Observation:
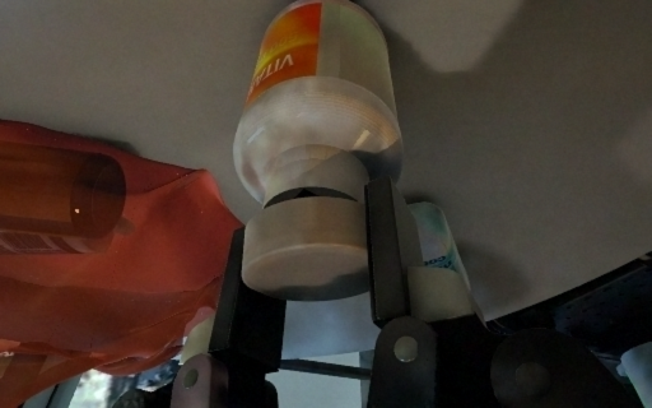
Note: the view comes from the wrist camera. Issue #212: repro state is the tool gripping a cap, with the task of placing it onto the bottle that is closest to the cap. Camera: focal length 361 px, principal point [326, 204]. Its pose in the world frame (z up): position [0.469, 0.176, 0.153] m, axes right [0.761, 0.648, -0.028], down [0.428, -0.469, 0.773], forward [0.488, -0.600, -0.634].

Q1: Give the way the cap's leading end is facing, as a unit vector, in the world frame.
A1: [-0.14, 0.04, -0.99]

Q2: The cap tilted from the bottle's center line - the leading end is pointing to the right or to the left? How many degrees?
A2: left, 5 degrees

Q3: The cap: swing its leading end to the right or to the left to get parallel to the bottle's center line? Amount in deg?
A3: right, 5 degrees

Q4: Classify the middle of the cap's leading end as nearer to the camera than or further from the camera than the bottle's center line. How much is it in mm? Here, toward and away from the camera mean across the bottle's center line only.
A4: 0.0 mm

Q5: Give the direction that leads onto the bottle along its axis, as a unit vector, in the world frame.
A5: [0.00, 0.00, -1.00]

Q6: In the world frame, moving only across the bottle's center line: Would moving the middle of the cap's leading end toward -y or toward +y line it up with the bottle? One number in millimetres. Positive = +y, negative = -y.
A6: -0.3

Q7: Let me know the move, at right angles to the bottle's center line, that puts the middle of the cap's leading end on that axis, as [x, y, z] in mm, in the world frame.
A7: [-0.4, -0.3, 0.0]

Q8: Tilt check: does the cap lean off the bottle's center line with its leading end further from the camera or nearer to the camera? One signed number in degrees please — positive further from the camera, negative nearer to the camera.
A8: -7

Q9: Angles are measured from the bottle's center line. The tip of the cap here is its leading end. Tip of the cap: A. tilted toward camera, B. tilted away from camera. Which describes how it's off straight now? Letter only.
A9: A
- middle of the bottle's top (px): [315, 222]
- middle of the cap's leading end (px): [316, 235]
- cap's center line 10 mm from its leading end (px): [317, 268]
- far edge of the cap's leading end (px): [313, 263]
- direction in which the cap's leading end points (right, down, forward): [-0.05, -0.84, 0.54]
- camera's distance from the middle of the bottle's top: 10.5 cm
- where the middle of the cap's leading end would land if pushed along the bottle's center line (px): [316, 222]
